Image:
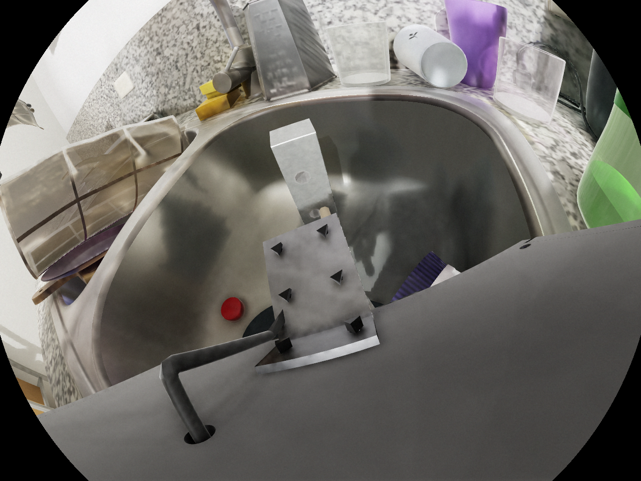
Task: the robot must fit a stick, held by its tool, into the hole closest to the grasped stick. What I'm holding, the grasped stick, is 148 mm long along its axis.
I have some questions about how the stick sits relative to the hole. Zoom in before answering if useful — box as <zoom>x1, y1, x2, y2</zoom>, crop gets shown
<zoom>270, 160, 370, 260</zoom>
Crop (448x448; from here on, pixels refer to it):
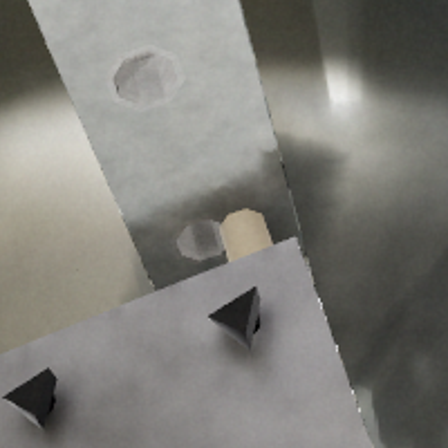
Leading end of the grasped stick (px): [242, 227]
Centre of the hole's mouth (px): [204, 240]
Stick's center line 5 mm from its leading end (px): [247, 242]
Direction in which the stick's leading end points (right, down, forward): [-0.20, -0.75, 0.63]
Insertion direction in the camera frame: [-0.20, -0.76, 0.62]
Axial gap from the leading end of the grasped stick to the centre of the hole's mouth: 9 mm
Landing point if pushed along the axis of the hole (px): [234, 201]
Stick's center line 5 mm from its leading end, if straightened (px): [247, 242]
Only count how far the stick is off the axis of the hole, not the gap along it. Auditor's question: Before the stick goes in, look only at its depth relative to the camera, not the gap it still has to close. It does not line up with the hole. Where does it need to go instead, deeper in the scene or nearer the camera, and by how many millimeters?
Deeper in the scene, 9 mm
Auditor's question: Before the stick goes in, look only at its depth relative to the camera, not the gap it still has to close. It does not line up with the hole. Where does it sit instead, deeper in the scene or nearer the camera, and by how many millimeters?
Nearer the camera, 9 mm
